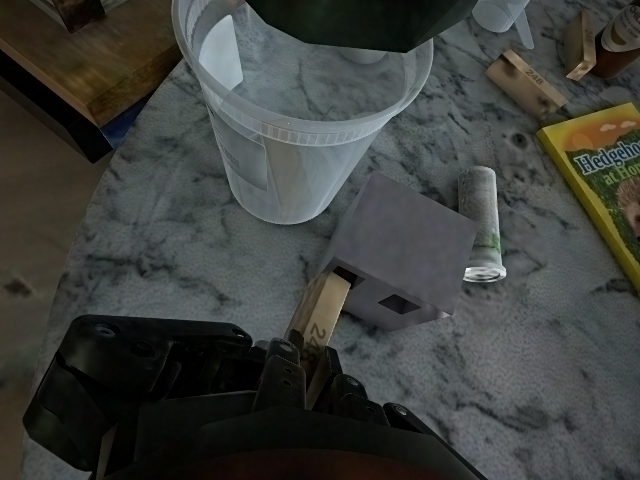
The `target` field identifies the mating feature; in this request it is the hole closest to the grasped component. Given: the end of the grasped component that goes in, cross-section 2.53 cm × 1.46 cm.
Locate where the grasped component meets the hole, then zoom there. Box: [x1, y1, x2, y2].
[250, 210, 400, 360]
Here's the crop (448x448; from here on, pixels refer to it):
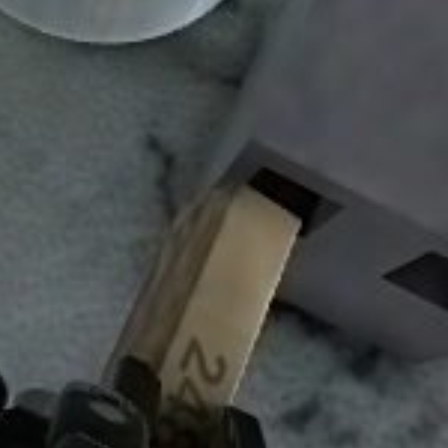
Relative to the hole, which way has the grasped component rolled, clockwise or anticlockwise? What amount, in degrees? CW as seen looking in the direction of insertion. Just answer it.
15° clockwise
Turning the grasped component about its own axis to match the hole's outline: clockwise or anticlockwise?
anticlockwise
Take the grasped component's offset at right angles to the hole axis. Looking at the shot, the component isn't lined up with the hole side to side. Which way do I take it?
Right
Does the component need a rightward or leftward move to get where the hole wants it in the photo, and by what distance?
Rightward, 7.2 mm
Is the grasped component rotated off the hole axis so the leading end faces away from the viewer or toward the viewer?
away
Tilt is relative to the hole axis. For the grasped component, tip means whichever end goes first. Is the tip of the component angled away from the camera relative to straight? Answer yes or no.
yes
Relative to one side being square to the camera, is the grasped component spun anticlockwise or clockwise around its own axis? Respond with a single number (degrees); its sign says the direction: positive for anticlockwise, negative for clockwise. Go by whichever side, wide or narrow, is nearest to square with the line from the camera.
-21
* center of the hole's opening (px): (284, 204)
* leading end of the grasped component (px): (238, 212)
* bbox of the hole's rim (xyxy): [229, 165, 346, 238]
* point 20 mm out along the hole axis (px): (241, 302)
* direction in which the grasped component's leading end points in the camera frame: [0.39, -0.79, 0.48]
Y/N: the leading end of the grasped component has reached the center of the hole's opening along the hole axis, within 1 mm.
no
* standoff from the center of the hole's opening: 5.3 mm
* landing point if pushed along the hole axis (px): (249, 187)
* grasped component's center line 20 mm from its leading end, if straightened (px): (193, 311)
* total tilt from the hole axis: 6°
